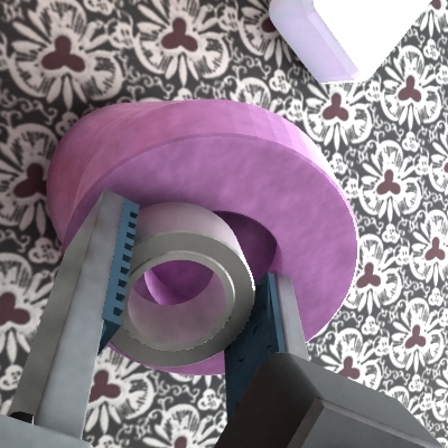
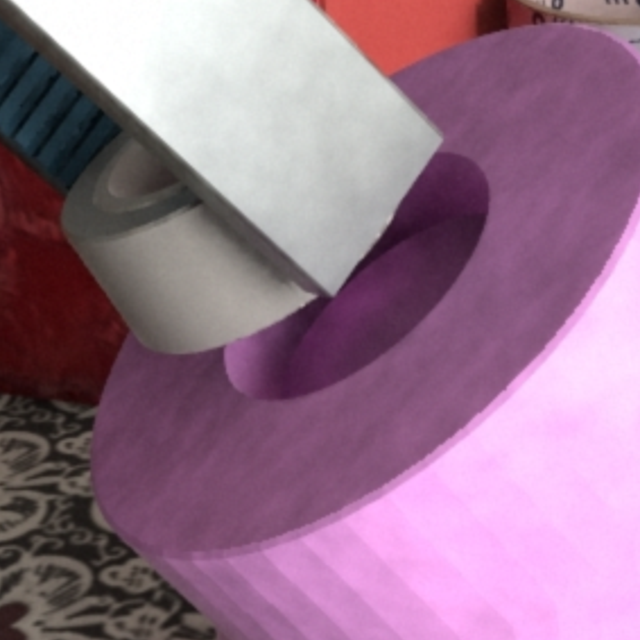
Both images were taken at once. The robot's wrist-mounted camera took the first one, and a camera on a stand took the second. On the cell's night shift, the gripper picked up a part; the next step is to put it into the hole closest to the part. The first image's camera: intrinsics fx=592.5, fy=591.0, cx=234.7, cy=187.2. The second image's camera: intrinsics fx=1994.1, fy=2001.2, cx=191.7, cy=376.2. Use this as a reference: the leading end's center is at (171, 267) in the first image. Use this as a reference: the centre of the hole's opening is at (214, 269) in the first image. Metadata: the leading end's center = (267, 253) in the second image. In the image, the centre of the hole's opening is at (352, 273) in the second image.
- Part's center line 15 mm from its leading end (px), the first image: (176, 295)
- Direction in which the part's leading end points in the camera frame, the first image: [-0.18, -0.36, 0.92]
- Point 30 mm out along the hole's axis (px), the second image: (199, 103)
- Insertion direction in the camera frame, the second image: [0.63, 0.63, 0.45]
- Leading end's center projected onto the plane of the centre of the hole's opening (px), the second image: (287, 275)
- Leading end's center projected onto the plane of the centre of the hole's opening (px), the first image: (171, 258)
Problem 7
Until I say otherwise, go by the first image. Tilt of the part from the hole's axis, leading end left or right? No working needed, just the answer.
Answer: Left
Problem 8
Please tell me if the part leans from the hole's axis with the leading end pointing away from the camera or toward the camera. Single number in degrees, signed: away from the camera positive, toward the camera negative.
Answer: +8
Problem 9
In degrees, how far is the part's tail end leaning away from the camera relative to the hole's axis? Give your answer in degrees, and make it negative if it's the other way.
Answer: -8
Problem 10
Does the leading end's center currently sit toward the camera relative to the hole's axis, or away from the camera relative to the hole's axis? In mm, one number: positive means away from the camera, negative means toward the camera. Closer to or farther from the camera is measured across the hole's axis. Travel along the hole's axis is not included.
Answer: -5.1
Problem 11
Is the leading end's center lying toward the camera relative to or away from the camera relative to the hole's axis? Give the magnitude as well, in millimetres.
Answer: Toward, 5.1 mm
